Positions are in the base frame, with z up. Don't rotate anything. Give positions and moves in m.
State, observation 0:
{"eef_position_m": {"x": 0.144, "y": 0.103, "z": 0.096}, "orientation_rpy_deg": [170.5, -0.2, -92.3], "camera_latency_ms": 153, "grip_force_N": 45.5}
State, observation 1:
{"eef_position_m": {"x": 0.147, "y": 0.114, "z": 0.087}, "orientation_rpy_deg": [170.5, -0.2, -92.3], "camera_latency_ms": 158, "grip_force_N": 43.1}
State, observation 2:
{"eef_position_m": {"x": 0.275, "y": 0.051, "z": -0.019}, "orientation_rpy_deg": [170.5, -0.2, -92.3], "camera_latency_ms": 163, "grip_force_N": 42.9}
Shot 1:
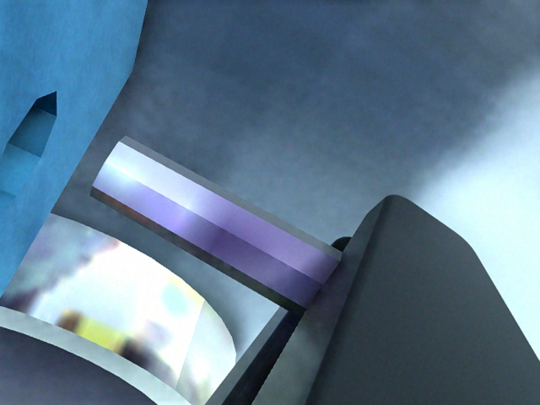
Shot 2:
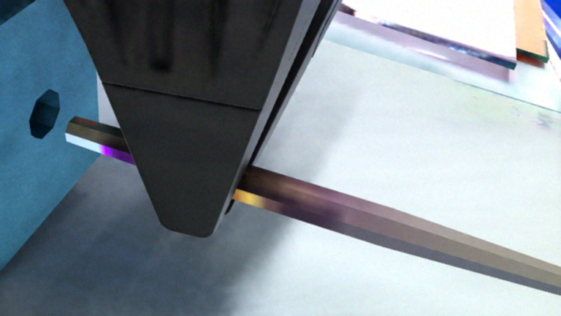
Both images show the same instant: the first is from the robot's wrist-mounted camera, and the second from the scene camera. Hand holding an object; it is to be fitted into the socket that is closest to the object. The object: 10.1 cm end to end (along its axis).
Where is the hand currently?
{"x": 0.275, "y": 0.051, "z": -0.019}

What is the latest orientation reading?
[170.5, -0.2, -92.3]
